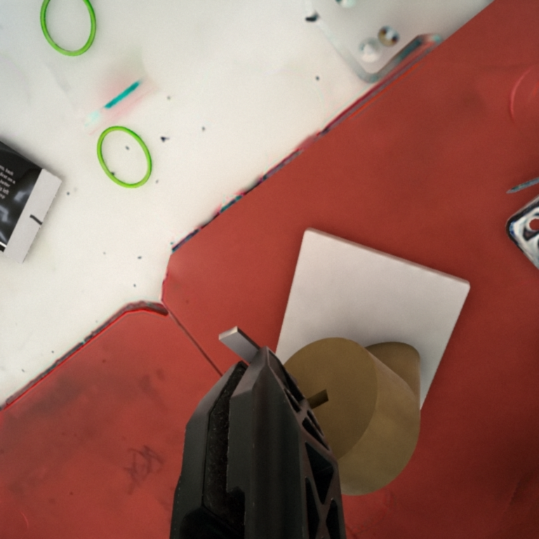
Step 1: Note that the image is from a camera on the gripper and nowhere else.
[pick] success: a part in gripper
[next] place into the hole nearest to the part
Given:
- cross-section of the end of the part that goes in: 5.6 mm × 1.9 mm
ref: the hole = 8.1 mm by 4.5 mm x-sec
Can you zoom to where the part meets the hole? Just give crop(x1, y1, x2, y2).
crop(210, 330, 350, 470)
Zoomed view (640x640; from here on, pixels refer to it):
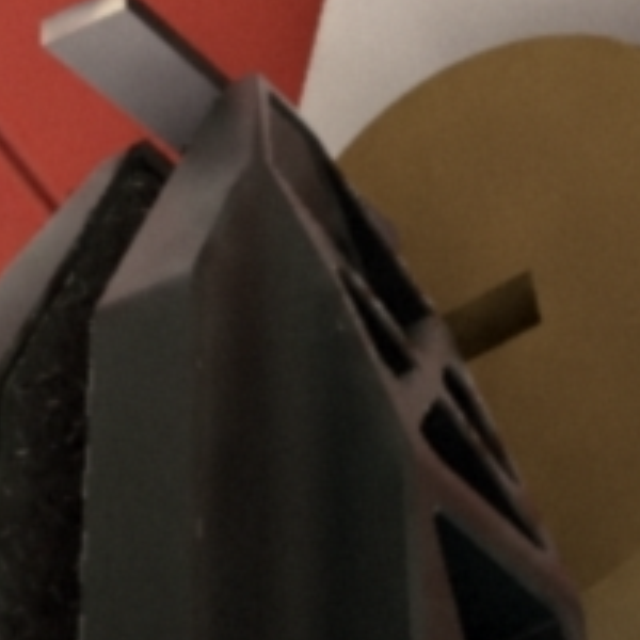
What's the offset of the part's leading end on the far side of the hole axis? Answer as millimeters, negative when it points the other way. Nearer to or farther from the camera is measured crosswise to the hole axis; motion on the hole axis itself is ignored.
0
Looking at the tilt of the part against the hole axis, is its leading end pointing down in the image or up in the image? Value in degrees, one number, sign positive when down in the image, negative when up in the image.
5
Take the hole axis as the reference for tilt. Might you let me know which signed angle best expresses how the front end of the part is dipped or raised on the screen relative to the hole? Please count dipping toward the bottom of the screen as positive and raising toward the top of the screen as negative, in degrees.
+5°
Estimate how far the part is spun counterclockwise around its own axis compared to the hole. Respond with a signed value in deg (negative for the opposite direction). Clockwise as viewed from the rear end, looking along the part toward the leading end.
-1
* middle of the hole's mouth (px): (488, 321)
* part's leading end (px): (369, 253)
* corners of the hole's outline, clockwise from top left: (435, 318), (529, 268), (542, 323), (446, 373)
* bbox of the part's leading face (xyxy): [339, 228, 400, 278]
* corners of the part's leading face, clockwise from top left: (339, 255), (397, 228), (400, 251), (342, 278)
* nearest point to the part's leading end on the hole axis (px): (371, 245)
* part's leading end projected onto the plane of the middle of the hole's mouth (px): (486, 329)
